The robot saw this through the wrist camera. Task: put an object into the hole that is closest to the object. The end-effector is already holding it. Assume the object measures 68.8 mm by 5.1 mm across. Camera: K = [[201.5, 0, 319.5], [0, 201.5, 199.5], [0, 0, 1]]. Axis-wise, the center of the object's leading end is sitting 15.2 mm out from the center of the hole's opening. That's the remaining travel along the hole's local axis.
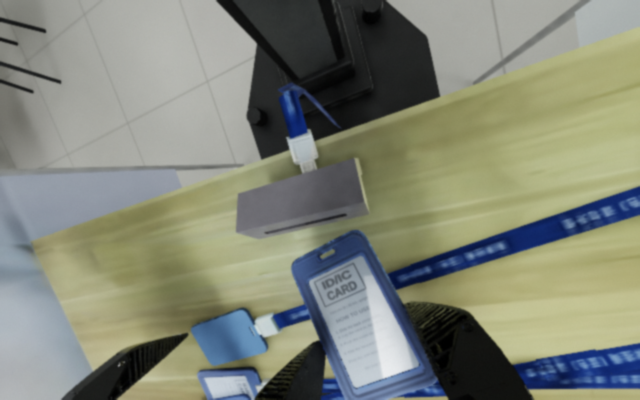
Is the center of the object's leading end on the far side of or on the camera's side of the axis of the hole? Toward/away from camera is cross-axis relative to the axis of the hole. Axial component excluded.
far side
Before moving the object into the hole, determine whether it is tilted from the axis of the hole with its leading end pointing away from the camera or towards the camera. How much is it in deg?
towards, 7.3°
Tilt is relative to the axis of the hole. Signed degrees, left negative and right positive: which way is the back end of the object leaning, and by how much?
+19.0°
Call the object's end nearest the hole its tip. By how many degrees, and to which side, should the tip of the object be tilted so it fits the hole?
19.0° to the right
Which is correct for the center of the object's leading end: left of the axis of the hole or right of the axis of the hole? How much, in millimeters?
right, 13.7 mm
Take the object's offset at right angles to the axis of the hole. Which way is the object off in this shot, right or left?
It's off to the right.
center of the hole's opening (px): (303, 224)
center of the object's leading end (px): (323, 245)
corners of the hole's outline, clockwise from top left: (263, 232), (345, 213), (347, 215), (267, 234)
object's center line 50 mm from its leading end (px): (352, 306)
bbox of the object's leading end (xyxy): [291, 228, 356, 261]
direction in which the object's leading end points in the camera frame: [-0.44, -0.86, 0.26]
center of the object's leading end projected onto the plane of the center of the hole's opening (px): (320, 227)
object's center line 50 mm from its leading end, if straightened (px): (331, 314)
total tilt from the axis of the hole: 20.3°
